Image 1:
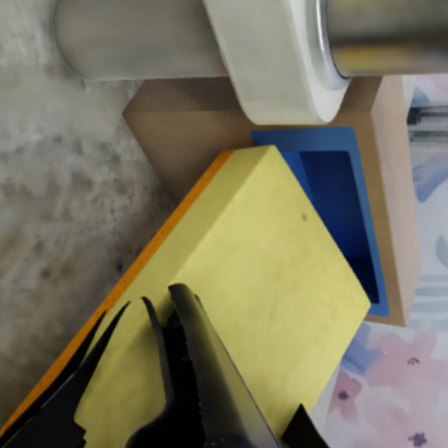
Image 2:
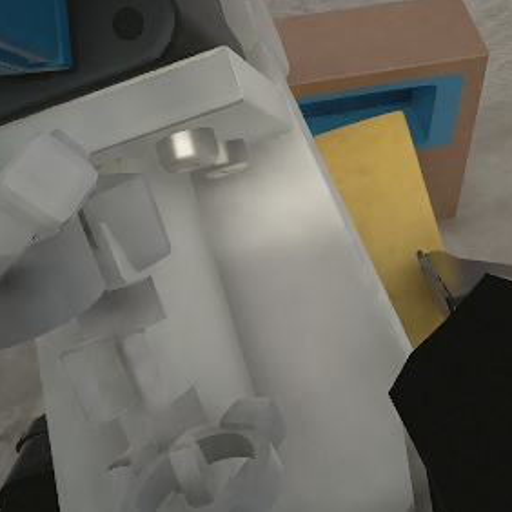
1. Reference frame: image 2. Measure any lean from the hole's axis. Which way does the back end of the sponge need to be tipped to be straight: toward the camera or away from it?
The back end needs to be tipped toward the camera.

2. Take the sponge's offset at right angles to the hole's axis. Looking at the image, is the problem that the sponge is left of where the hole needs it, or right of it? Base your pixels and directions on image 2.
It's left of it.

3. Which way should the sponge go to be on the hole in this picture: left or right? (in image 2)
right

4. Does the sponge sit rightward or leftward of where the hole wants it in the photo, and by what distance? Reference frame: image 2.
Leftward, 8.5 mm

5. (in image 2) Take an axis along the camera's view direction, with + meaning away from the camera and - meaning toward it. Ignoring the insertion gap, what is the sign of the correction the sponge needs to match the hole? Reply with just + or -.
-

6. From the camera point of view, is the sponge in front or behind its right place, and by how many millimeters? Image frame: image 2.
Behind, 4.3 mm

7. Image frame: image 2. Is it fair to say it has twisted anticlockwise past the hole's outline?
Yes

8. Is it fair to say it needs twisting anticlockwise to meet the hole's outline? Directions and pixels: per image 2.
No

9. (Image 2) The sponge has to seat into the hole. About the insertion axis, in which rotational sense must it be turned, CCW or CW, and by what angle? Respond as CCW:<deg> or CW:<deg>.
CW:14
